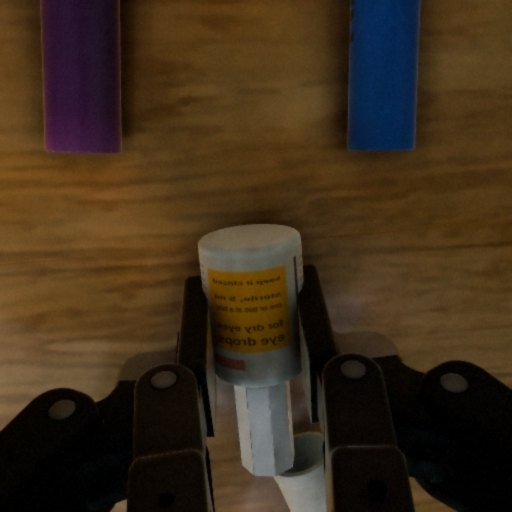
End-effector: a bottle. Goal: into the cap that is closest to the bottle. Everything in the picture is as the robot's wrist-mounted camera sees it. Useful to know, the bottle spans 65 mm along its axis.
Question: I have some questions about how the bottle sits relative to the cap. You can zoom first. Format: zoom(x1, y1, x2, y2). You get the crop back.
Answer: zoom(100, 212, 400, 512)
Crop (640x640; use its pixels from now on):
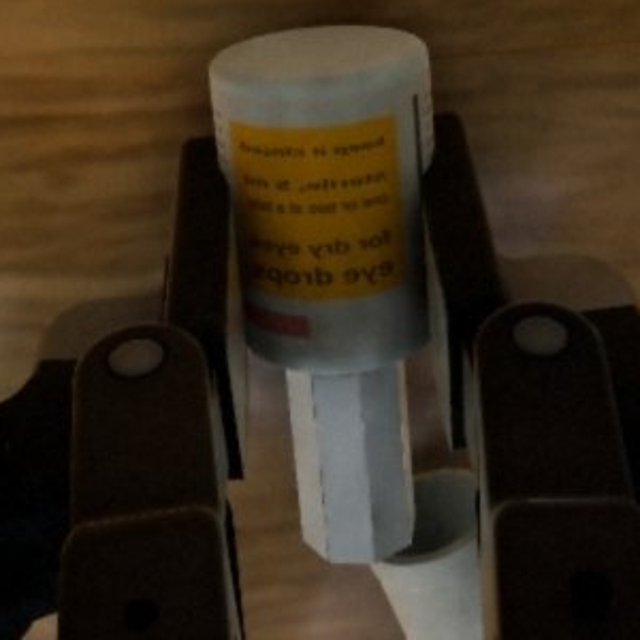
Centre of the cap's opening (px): (426, 513)
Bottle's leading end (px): (359, 528)
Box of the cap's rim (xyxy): [369, 474, 485, 556]
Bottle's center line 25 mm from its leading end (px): (344, 357)
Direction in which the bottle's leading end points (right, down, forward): [0.08, 0.95, 0.29]
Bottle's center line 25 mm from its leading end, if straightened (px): (293, 367)

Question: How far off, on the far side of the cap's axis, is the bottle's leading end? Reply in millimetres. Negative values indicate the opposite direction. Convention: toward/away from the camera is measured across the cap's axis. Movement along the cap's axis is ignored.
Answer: -3.6

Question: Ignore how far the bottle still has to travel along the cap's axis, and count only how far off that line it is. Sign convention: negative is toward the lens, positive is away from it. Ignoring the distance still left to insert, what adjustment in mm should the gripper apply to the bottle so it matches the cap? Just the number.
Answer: 3.6

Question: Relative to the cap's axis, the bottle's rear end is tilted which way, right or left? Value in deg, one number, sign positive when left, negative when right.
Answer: -14.9

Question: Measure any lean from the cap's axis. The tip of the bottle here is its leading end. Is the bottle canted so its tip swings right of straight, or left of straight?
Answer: Left

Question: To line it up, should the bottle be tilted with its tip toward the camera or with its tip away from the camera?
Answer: Tilt it 3.2° with its tip toward the camera.

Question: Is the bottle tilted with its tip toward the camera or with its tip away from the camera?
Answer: It's tilted 3.2° with its tip away from the camera.
